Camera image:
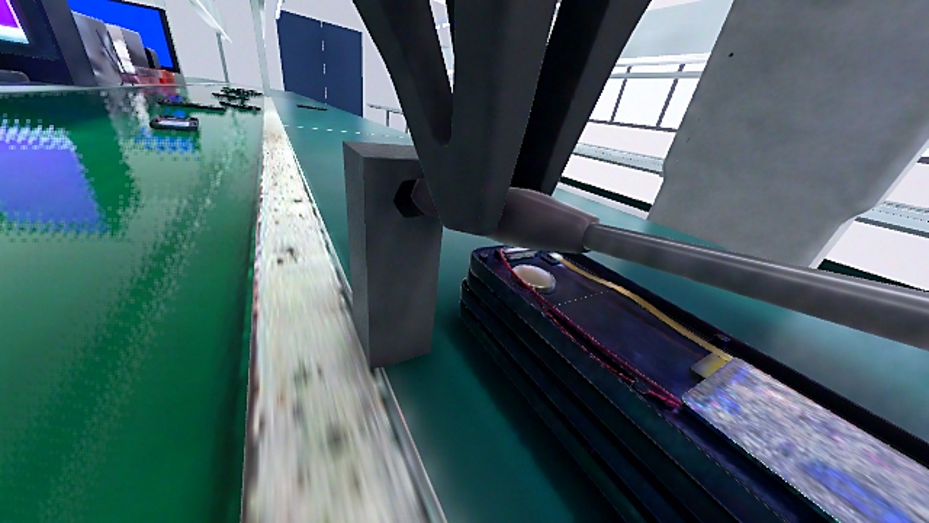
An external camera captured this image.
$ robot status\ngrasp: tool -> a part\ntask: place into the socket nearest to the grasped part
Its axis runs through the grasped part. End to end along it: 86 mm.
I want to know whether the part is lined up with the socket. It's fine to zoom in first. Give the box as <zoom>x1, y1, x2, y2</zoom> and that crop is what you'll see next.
<zoom>360, 120, 510, 270</zoom>
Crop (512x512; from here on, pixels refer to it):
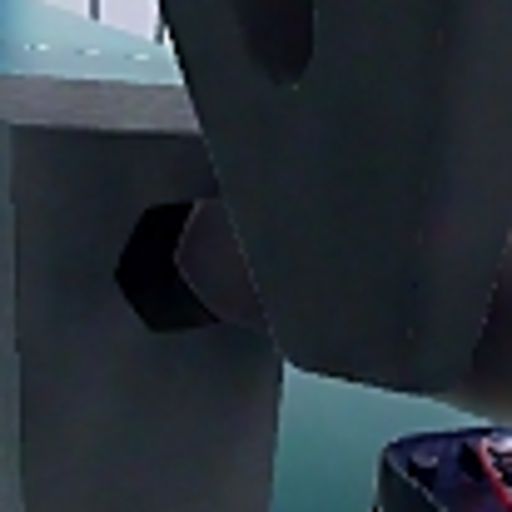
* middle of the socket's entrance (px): [183, 268]
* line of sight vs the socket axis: 27°
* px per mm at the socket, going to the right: 11.6
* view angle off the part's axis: 25°
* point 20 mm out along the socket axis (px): [295, 356]
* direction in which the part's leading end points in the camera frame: [-0.53, -0.29, 0.80]
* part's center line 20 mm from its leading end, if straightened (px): [341, 335]
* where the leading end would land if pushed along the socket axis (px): [215, 246]

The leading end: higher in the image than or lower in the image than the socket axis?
higher

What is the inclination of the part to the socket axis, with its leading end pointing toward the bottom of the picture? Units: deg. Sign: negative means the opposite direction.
10

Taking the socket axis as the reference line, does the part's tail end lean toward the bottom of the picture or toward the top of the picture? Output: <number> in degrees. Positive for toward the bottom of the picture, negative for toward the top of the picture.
-10

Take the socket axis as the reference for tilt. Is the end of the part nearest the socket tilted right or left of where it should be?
left
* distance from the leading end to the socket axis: 0.32 cm
